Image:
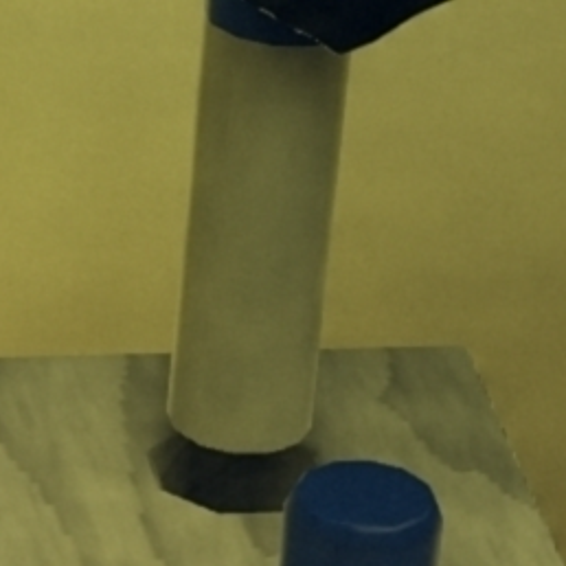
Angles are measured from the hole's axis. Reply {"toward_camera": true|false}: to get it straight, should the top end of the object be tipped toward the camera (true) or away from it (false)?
{"toward_camera": true}
